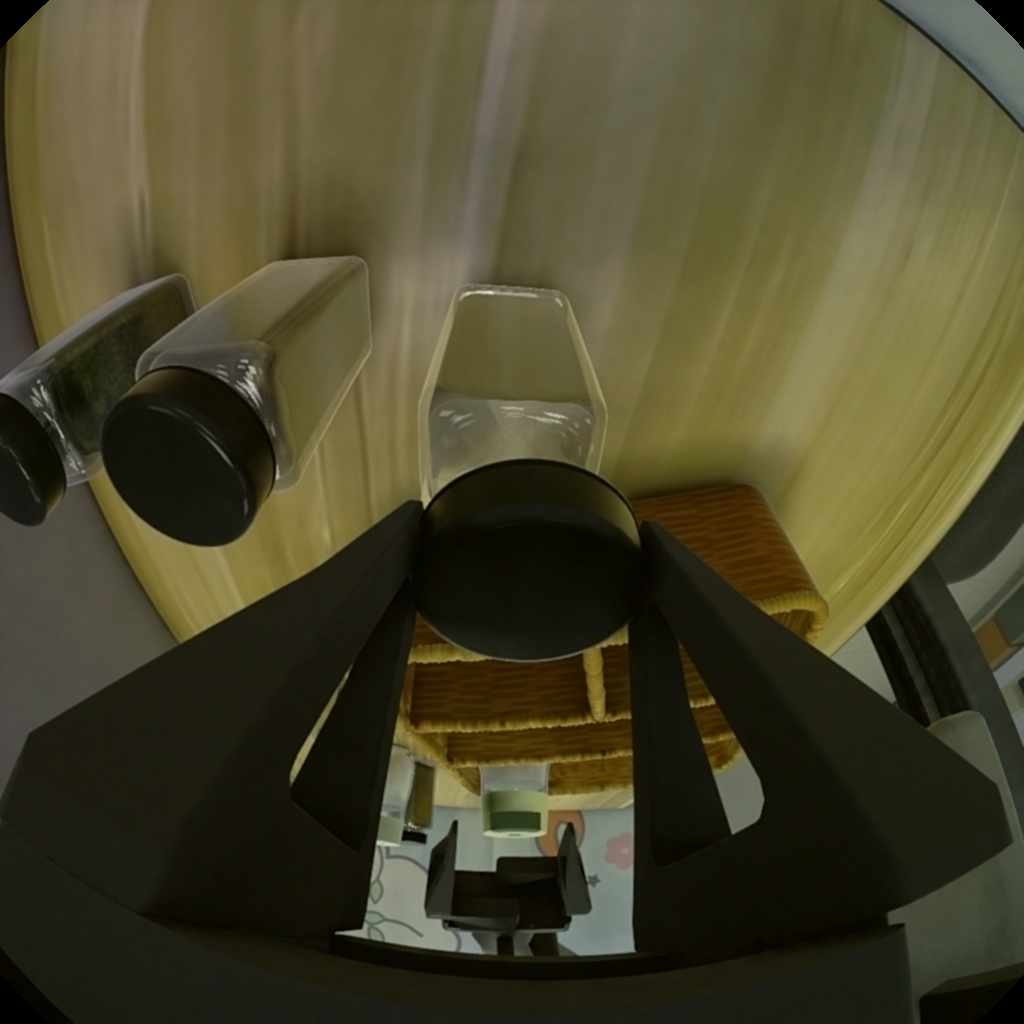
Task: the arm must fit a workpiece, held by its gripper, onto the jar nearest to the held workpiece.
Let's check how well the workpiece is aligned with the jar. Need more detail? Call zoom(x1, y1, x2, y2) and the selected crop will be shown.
zoom(360, 380, 720, 740)
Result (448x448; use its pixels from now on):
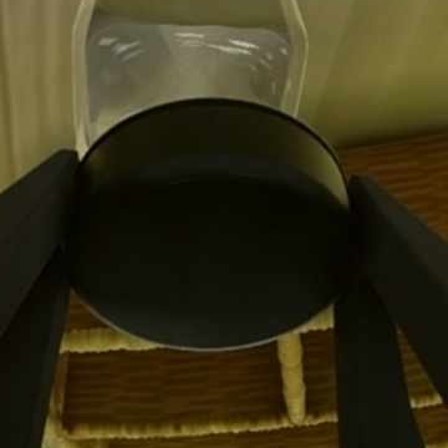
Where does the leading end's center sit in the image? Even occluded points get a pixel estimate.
(208, 210)
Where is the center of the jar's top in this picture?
(184, 192)
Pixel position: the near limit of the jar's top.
(181, 99)
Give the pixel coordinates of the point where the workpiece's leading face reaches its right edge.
(344, 208)
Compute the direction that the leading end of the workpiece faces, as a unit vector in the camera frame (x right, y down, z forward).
[0.00, -0.66, 0.75]
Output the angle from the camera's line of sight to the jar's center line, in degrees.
46
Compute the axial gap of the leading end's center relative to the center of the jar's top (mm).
4.4
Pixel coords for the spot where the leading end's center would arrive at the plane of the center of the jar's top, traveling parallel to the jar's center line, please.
(208, 190)
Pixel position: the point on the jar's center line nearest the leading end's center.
(184, 212)
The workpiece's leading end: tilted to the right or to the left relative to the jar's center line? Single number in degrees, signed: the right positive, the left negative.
0
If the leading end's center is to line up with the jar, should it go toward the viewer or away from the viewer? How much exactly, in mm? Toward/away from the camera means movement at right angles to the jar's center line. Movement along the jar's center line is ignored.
0.4 mm away
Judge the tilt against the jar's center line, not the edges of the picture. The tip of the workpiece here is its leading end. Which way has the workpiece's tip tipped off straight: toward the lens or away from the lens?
Away from the lens, by 2°.
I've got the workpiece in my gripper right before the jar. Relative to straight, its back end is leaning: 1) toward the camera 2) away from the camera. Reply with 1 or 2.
1
